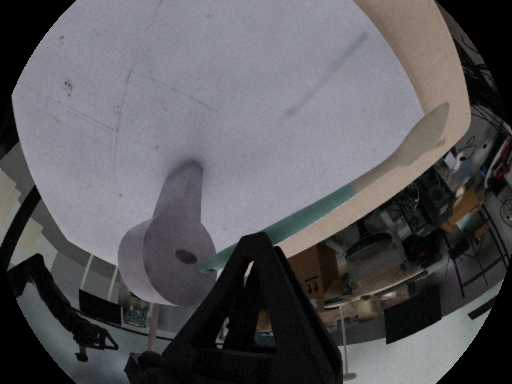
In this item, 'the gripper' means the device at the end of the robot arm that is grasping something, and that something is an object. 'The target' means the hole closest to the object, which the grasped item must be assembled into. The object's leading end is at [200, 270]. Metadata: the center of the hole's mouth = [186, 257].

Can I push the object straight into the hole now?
No. Swing the object's back end 12.5° down in the image and 6.6° towards the camera, pivoting on its leading end. Shift the object 10.3 mm up in the image and 3.6 mm towards the camera. Then guide it straight in.
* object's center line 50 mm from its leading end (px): [264, 240]
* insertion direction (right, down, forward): [-0.87, 0.33, 0.36]
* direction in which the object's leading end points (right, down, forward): [-0.85, 0.50, 0.18]
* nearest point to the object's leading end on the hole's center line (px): [193, 255]
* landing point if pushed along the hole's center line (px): [193, 271]
